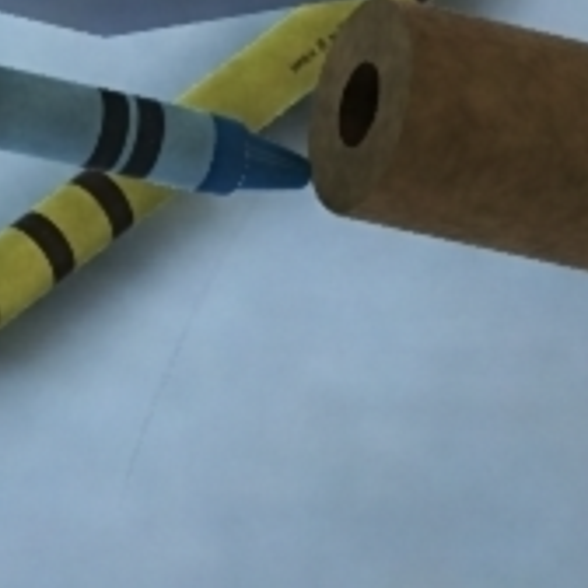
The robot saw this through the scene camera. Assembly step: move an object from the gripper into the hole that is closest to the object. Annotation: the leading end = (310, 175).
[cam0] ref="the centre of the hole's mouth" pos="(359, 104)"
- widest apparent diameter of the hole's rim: 89 px
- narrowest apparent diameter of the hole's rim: 37 px
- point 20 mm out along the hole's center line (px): (178, 62)
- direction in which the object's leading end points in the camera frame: [0.90, 0.20, 0.40]
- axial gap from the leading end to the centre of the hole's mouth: 3 mm
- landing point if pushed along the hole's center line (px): (334, 180)

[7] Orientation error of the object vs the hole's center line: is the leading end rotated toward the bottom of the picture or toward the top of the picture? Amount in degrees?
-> 0°
